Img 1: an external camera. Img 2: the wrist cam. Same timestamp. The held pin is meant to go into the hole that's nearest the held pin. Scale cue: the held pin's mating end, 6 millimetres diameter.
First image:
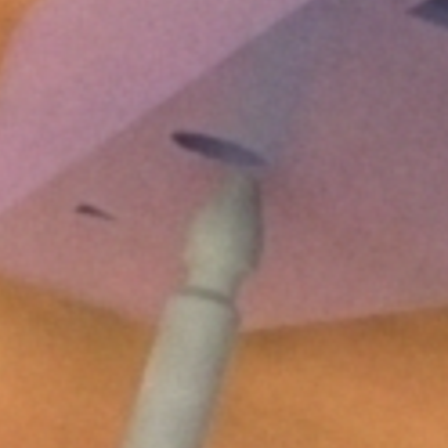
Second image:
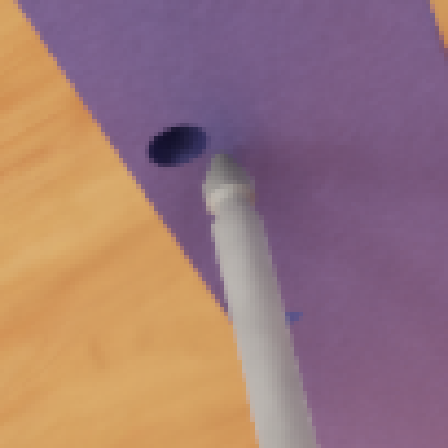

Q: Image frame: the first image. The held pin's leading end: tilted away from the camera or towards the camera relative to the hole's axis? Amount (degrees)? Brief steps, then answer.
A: If it were straight, the held pin would be seen about 78° from end-on
It's seen about 70° from end-on
Its rear end leans 78 - 70 = 8° towards the camera, so its leading end points away from the camera
Answer: 8 degrees away

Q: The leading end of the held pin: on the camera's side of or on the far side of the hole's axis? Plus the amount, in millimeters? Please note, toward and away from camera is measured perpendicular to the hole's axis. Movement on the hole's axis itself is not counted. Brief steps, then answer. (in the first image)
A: The first image: leading end at [245, 176], hole at [217, 149]
The second image: leading end at [221, 157], hole at [177, 146]
Let g be the gap along the axis, d the offset away from the first image's camera, and s the offset to the right in the first image
s ≈ 2.7 mm
In the first image it looks 1.4 mm out along the axis: 0.98 g + 0.22 d = 1.4
In the second image it looks 4.8 mm across the axis (right is positive): 0.4 d + 0.92 s = 4.8
Solving: g = 0.1 mm, d = 5.8 mm
Answer: 5.8 mm to the far side

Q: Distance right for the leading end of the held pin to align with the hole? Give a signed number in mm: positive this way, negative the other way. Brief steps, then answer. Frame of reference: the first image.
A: Leading end at [245, 176], hole at [217, 149]
Gap along the axis ≈ 0.2 mm
Pushed straight in, it lands at [246, 174]
Its miss has a component of 34.2 px right
Scale that way ≈ 12.85 px/mm
Offset = 34.2 / 12.85 = 2.7 mm
Answer: -2.7
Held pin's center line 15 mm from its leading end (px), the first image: [192, 350]
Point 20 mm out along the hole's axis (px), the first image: [141, 396]
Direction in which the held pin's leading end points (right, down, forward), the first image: [0.31, -0.92, 0.22]
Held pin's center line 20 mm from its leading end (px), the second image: [249, 278]
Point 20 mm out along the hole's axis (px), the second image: [215, 278]
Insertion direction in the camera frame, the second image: [-0.18, -0.79, 0.59]
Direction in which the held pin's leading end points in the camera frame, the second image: [-0.11, -0.72, 0.68]
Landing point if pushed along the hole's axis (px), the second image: [221, 156]

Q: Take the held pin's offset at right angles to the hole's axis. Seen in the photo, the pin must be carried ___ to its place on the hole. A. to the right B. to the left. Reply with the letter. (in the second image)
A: B

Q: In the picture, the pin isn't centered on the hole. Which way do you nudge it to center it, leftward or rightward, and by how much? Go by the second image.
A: Leftward, 4.7 mm
